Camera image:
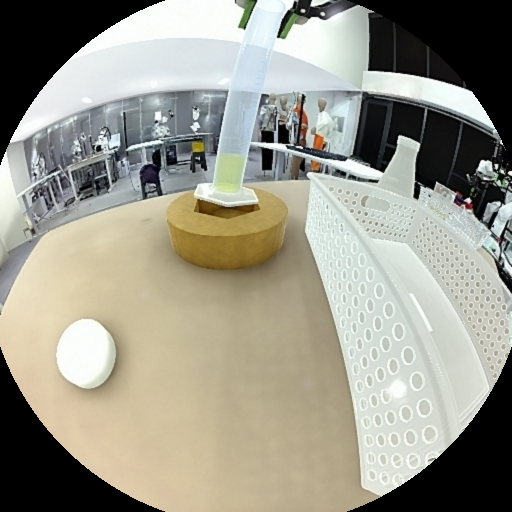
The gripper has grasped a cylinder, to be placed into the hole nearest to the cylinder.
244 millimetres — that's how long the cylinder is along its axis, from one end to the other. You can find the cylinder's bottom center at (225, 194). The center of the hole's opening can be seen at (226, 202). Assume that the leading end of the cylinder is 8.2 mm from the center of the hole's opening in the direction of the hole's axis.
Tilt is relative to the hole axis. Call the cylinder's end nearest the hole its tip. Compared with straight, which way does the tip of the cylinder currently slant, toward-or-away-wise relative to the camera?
Toward the camera

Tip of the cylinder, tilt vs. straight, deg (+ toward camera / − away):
2°

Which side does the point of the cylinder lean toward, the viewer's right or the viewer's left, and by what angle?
The viewer's left, 8°

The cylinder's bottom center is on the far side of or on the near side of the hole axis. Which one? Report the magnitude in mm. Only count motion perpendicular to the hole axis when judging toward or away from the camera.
Can't tell exactly from this view: probably between 5 mm to the near side and 8 mm to the far side. A closer look or another angle would help.
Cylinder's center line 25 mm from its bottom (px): (229, 172)
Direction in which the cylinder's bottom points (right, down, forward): [-0.20, 0.80, 0.57]
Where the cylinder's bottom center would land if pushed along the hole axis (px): (225, 201)
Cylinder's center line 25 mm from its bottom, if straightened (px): (225, 172)
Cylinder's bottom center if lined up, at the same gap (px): (226, 196)
